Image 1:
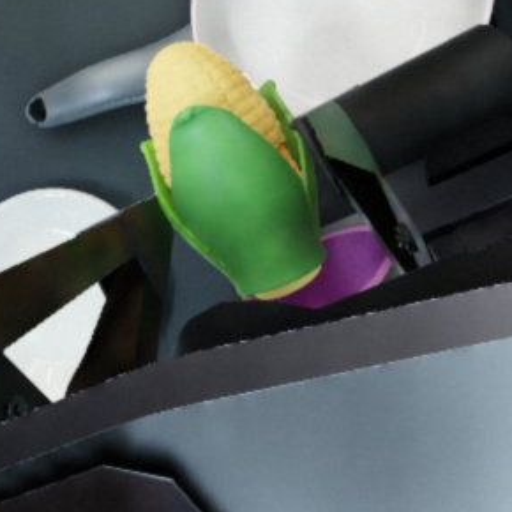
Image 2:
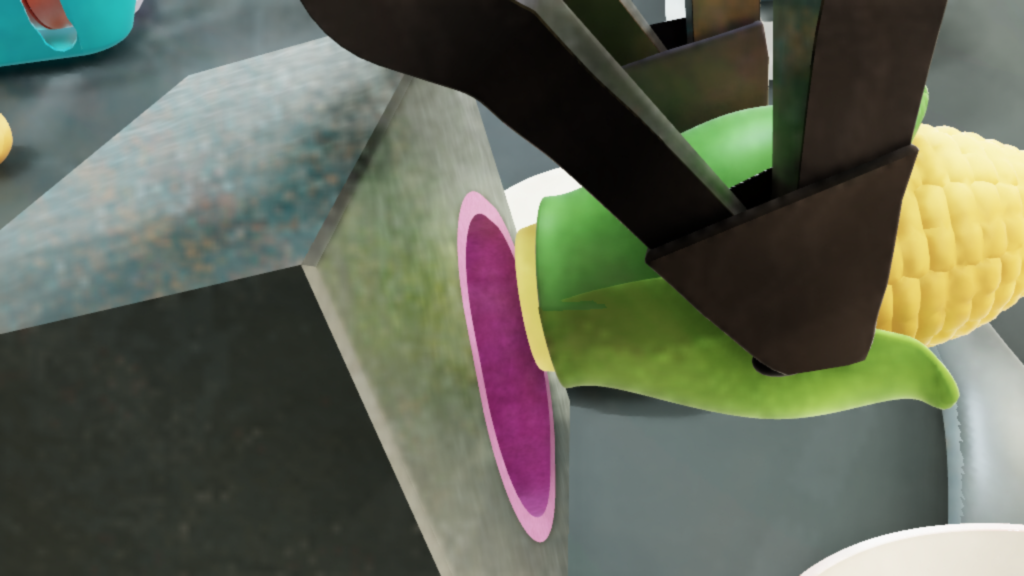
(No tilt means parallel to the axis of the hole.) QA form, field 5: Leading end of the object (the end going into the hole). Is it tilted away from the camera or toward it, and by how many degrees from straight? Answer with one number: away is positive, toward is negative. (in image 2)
-2°
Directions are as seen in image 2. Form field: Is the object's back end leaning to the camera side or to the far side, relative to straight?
The back end leans 2° to the far side.
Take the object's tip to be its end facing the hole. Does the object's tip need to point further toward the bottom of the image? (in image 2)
Yes
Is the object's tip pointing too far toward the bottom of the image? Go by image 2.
No
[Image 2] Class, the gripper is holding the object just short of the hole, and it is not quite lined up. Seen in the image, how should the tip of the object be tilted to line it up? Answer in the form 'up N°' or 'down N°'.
down 3°
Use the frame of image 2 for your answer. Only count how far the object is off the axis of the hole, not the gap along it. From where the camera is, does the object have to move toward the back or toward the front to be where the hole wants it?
front
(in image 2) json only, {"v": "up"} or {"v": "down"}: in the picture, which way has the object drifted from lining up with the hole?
{"v": "up"}
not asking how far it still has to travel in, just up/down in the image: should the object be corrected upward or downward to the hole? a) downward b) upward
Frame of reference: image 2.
a
